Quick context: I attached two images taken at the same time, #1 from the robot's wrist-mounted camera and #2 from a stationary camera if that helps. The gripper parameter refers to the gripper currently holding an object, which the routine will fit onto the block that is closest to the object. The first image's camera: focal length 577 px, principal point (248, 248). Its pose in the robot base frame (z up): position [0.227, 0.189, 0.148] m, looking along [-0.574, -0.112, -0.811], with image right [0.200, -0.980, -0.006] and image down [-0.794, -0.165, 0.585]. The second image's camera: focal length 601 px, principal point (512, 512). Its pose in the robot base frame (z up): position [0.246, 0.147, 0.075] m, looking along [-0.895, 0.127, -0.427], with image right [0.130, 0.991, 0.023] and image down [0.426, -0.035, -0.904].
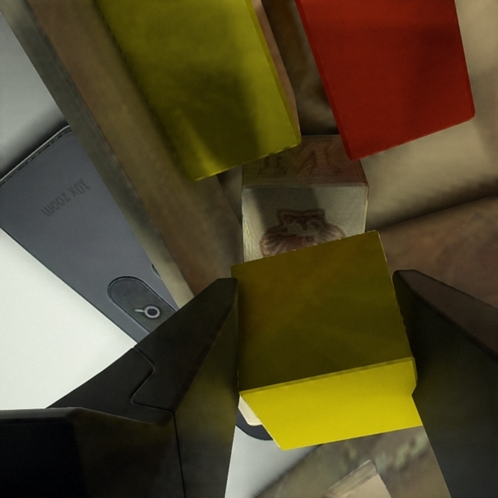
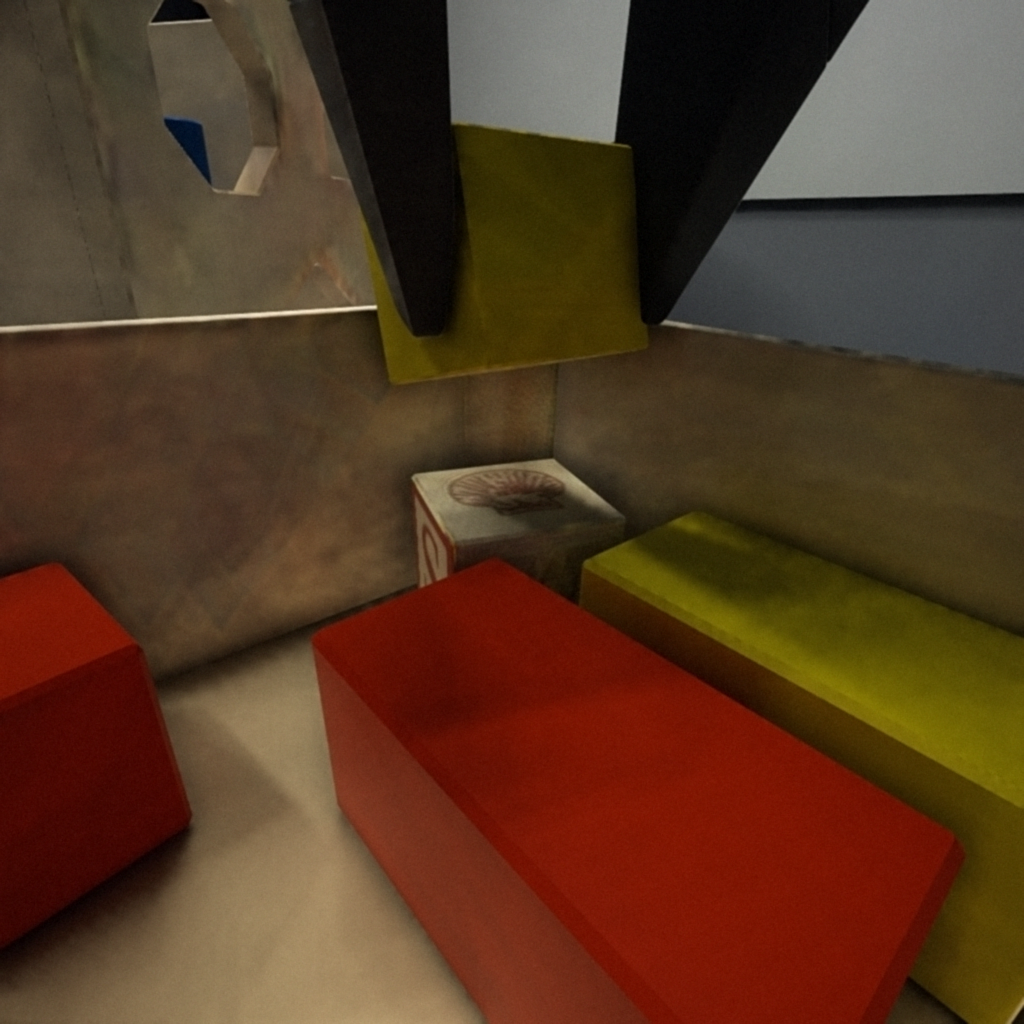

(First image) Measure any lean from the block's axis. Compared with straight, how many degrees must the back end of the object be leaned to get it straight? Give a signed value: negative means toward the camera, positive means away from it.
-15.3°

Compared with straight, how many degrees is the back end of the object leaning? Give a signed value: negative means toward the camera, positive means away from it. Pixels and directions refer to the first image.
+15.3°

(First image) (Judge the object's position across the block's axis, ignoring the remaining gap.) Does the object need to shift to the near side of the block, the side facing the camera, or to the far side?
far

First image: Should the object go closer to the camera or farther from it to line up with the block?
Farther

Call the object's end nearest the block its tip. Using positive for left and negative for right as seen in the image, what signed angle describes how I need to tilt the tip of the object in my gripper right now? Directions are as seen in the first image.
-2.0°

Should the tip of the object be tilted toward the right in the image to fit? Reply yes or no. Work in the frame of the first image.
yes

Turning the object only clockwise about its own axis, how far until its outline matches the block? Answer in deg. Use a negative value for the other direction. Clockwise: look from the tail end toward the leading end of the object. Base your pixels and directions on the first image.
15.6

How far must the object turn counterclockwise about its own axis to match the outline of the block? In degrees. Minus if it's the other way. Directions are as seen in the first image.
-15.6

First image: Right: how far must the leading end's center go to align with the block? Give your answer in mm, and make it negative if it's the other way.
-1

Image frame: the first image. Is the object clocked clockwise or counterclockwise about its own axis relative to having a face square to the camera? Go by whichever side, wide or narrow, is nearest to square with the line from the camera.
counterclockwise

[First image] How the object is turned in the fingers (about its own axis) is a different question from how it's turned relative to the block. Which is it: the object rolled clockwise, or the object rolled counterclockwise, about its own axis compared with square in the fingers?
counterclockwise

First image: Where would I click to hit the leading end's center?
(316, 287)

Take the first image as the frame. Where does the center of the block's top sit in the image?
(303, 237)

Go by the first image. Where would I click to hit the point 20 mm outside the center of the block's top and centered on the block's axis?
(310, 290)

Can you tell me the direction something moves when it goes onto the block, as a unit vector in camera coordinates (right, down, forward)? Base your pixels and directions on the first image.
[0.01, -0.59, 0.81]

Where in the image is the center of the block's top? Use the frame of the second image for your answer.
(511, 493)

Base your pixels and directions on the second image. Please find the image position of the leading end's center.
(514, 367)

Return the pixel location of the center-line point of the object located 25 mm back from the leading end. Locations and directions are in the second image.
(491, 191)

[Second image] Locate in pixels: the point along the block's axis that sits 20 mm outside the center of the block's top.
(514, 378)

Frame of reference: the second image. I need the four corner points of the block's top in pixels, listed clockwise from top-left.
(409, 473), (554, 456), (629, 516), (451, 544)

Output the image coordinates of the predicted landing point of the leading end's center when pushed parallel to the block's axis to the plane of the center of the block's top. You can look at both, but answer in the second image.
(511, 500)

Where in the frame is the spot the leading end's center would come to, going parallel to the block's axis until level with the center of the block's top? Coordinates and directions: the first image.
(308, 228)
